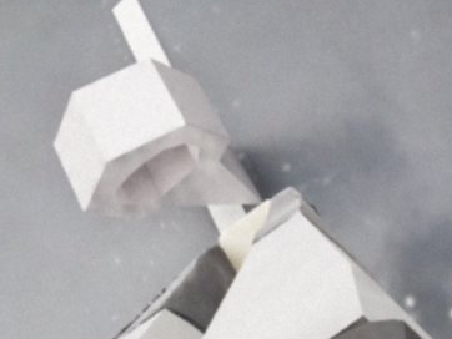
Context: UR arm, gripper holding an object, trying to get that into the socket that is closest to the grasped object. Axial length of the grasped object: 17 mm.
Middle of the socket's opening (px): x=158, y=175
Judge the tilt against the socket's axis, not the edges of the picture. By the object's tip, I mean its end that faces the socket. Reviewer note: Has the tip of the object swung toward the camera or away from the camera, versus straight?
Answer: The tip has swung 13.3° toward the camera.
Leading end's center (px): x=247, y=215
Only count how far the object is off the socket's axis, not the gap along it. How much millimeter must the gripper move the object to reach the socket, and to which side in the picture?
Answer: 11.9 mm to the left
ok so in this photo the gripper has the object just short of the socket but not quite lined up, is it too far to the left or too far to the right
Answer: too far to the right
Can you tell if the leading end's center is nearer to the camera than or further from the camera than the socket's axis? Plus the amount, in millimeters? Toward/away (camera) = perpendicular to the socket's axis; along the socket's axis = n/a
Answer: 2.4 mm further
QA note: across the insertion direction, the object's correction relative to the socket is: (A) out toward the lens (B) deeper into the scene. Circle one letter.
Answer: A
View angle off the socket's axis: 62.1°
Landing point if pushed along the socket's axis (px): x=212, y=152
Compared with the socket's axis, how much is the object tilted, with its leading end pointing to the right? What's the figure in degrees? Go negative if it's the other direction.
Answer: -2.5
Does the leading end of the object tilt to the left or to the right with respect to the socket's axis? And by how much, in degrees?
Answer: 2.5° left
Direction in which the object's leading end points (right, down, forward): [-0.52, -0.82, 0.26]
